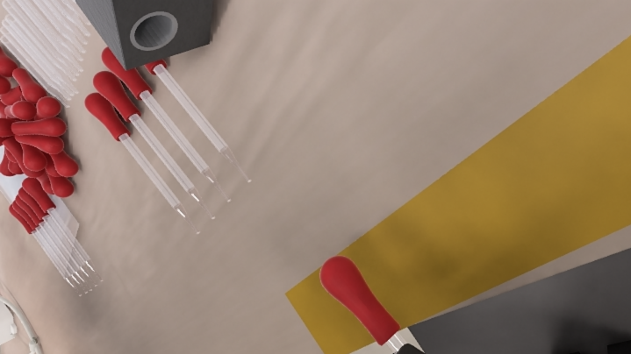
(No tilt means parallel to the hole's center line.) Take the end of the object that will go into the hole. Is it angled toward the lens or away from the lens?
Away from the lens
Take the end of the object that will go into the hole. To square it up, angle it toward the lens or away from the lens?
Toward the lens
